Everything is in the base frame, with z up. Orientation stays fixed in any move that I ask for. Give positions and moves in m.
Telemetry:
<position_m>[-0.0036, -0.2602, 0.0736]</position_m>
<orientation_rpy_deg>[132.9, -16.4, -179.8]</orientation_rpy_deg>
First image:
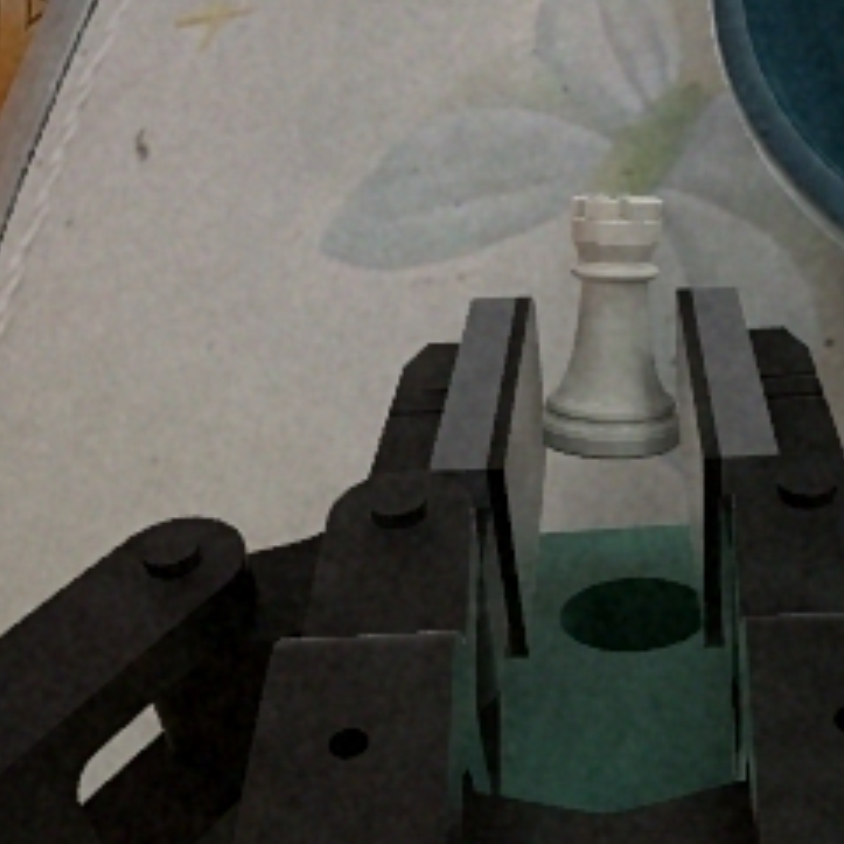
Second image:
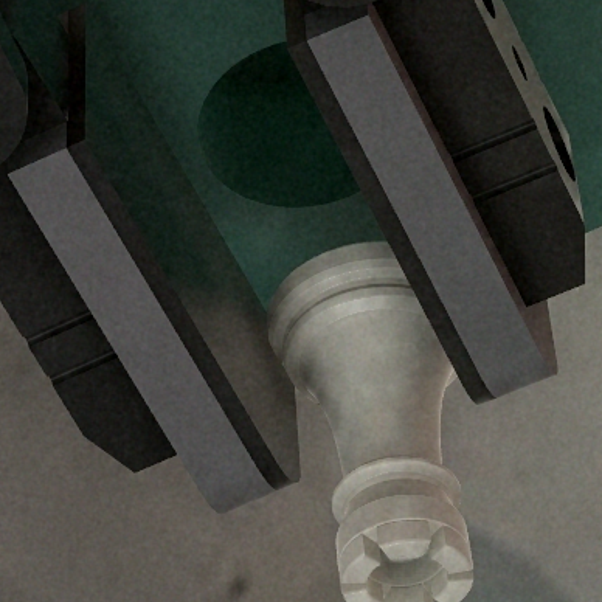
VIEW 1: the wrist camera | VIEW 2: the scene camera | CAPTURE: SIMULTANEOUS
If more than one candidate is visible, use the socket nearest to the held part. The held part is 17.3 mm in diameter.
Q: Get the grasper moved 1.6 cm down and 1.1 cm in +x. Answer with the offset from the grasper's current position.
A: [0.0110, 0.0000, -0.0160]
